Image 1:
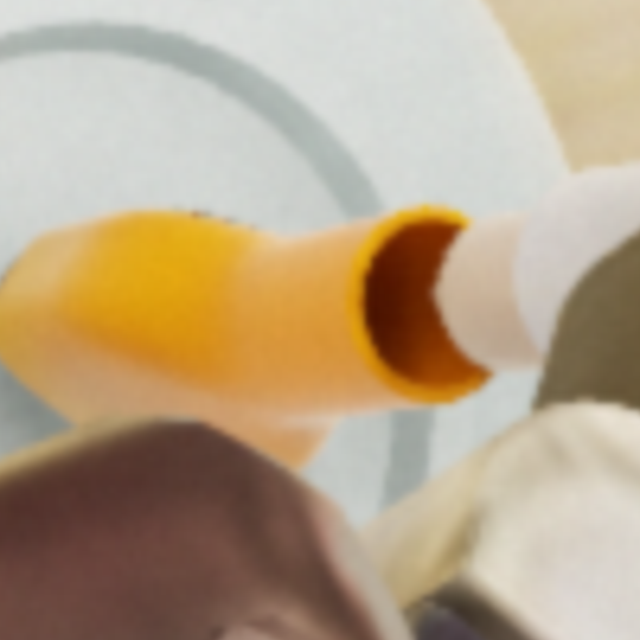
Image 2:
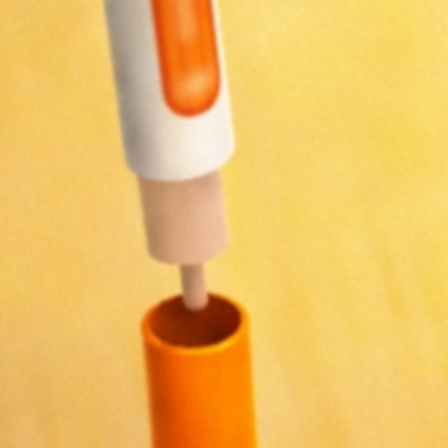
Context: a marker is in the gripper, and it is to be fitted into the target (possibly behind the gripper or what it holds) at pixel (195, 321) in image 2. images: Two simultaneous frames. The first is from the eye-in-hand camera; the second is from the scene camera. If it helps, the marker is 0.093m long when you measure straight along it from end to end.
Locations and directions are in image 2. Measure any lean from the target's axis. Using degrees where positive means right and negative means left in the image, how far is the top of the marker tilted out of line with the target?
-3°

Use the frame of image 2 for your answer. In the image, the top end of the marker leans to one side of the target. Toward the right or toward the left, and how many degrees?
Toward the left, 3°

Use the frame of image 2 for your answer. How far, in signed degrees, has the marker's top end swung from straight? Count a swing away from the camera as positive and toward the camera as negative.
+3°
